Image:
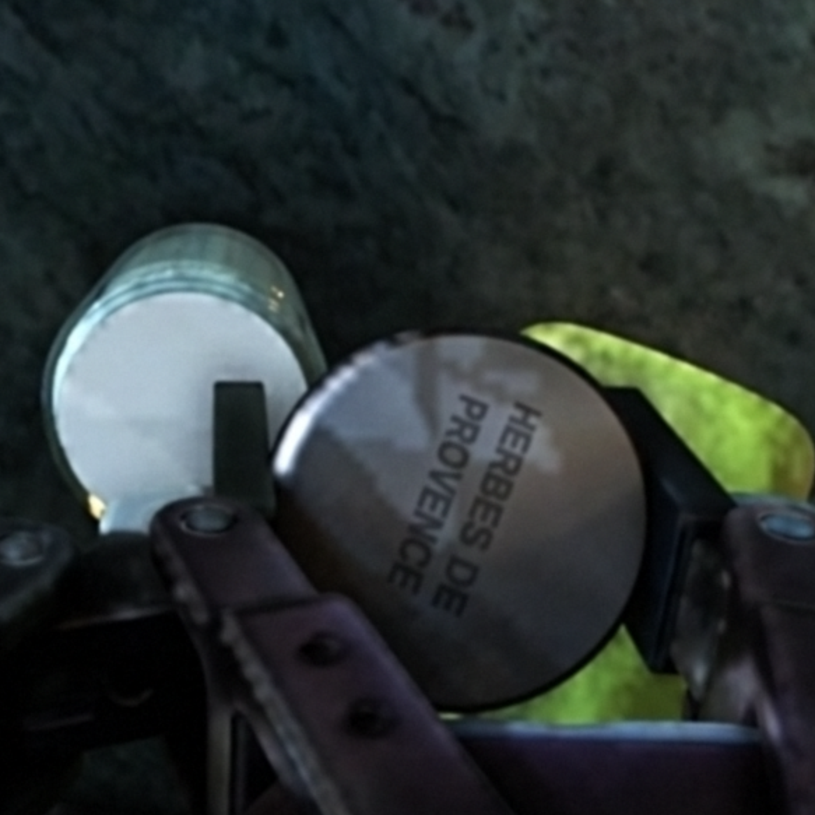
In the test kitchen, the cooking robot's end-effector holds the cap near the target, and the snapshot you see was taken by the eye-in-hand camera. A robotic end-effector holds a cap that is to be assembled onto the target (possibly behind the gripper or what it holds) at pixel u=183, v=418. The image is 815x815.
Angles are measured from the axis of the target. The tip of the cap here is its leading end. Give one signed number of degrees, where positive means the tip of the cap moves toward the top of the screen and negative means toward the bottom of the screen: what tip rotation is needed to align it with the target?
13
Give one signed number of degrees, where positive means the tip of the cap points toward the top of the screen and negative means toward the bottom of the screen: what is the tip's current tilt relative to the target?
-13
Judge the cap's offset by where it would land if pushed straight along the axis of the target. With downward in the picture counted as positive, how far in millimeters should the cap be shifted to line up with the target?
-5.6 mm
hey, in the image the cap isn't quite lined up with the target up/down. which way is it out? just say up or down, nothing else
down
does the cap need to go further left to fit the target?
yes
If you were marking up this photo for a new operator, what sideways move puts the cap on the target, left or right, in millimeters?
Left, 32.8 mm
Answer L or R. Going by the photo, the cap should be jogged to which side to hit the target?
L
